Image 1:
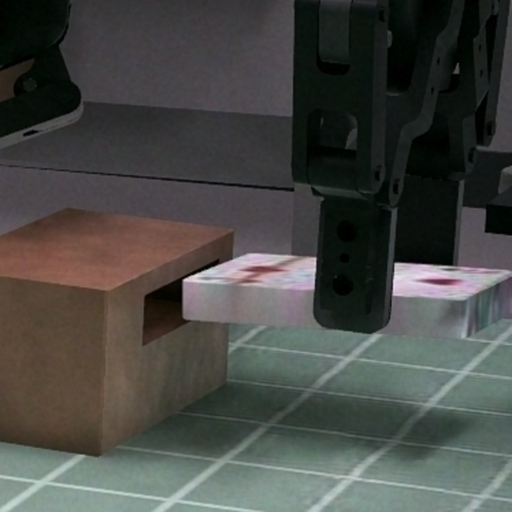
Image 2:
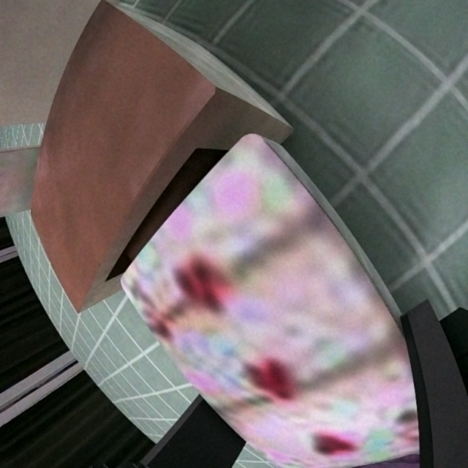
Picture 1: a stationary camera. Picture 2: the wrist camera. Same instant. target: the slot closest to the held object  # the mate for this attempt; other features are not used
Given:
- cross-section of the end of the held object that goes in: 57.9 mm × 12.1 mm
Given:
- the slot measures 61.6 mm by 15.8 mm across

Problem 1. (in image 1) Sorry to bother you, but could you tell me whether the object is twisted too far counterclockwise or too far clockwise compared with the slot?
Clockwise
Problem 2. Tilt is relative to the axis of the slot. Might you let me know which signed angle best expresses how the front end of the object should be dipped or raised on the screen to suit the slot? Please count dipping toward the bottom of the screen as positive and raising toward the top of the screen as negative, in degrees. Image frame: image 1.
-3°
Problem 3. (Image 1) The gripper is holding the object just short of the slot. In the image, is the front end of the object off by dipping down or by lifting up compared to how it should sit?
down
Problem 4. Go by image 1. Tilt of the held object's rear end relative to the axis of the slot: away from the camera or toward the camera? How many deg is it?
0°
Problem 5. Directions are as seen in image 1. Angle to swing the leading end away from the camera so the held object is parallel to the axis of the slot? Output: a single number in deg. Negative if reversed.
0
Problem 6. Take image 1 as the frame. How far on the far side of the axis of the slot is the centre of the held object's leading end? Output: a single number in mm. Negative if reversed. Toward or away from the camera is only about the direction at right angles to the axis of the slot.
11
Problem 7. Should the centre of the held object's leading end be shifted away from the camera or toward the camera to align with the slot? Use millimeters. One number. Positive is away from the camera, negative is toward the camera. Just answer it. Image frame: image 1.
-11
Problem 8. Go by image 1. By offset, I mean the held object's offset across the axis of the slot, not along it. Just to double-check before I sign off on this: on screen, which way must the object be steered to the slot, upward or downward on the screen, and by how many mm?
Downward, 6 mm
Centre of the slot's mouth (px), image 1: (181, 301)
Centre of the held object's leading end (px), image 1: (214, 285)
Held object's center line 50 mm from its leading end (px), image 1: (368, 296)
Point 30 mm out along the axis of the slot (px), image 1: (273, 314)
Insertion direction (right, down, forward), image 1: [-0.91, -0.11, 0.41]
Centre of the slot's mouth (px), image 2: (153, 228)
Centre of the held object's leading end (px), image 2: (177, 220)
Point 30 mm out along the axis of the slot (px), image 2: (215, 312)
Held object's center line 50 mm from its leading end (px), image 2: (296, 382)
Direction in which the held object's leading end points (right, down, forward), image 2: [-0.59, -0.80, 0.14]
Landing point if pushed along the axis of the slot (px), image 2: (165, 203)
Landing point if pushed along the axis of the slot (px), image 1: (197, 283)
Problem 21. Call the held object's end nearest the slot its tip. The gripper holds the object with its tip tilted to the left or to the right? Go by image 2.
The tip is tilted to the right.
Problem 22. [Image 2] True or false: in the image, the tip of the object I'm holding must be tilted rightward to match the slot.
False
